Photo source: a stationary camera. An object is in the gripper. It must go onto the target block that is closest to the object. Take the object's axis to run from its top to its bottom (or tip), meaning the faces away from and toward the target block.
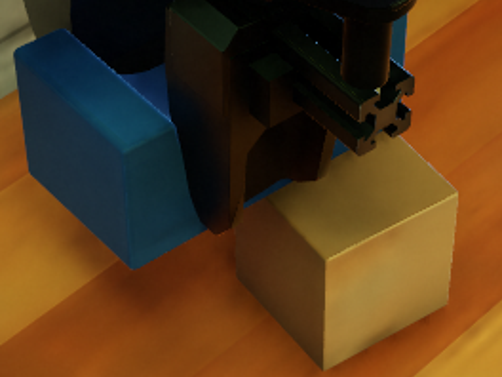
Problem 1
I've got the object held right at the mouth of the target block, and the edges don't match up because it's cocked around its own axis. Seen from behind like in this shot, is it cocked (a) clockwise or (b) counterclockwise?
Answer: b
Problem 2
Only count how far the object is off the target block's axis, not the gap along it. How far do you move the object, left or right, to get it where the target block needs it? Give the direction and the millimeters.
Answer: 22 mm right
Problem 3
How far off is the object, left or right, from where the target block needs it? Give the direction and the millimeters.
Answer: 22 mm left
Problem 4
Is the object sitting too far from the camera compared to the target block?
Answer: Yes
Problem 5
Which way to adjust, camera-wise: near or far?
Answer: Near.
